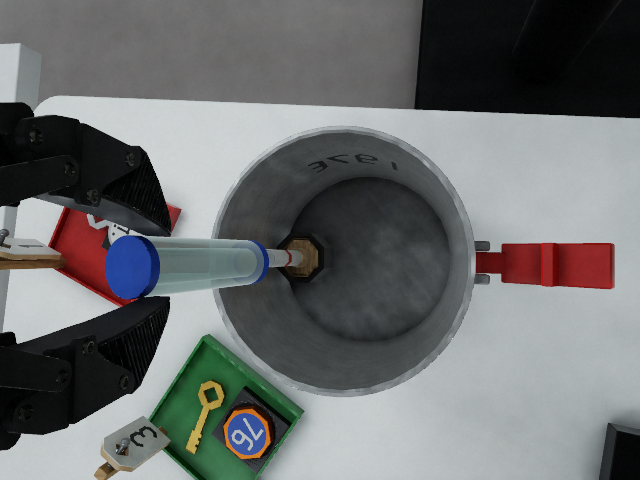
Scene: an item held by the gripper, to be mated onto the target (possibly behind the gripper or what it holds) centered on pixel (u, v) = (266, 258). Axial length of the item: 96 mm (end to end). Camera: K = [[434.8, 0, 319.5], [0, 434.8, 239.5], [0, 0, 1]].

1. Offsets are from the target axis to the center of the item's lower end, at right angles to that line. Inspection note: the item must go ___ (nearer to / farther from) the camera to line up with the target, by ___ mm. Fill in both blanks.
Nearer to, 5.8 mm
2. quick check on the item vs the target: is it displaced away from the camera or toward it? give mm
away from the camera, 5.8 mm
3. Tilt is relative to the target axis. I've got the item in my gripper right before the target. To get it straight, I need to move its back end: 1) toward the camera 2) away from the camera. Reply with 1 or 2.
1
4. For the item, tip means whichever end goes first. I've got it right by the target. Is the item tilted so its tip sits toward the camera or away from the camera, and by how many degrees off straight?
Tip toward the camera, 11.3°
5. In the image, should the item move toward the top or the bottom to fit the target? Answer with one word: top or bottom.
top
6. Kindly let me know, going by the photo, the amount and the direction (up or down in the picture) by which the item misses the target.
Down, 2.3 mm
